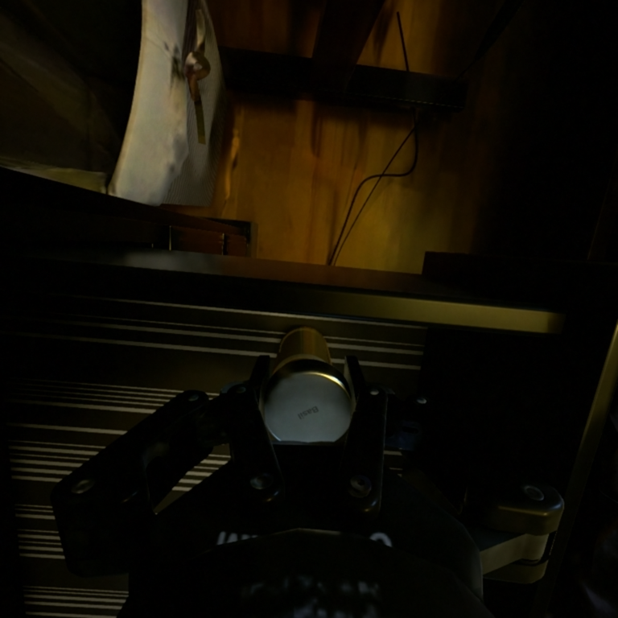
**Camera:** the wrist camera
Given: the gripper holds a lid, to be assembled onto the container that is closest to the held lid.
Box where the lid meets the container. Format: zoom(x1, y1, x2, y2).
zoom(210, 270, 430, 490)
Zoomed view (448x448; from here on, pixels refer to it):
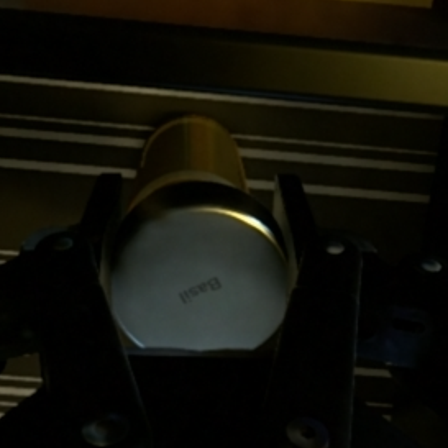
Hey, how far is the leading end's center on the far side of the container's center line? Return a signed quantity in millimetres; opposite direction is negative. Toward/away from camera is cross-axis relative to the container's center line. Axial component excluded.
-14
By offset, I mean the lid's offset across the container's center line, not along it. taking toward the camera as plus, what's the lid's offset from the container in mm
+14 mm
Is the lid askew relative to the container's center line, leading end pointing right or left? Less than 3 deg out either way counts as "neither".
neither
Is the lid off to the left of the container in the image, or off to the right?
It's off to the right.
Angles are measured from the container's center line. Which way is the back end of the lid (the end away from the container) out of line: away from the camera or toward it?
Away from the camera
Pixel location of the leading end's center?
(199, 258)
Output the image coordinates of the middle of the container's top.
(189, 236)
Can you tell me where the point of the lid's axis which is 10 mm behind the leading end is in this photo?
(199, 281)
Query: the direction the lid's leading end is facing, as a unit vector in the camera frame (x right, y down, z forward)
[-0.02, -0.30, 0.95]
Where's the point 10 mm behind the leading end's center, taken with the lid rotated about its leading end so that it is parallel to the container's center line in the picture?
(199, 278)
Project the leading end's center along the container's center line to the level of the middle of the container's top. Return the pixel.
(197, 196)
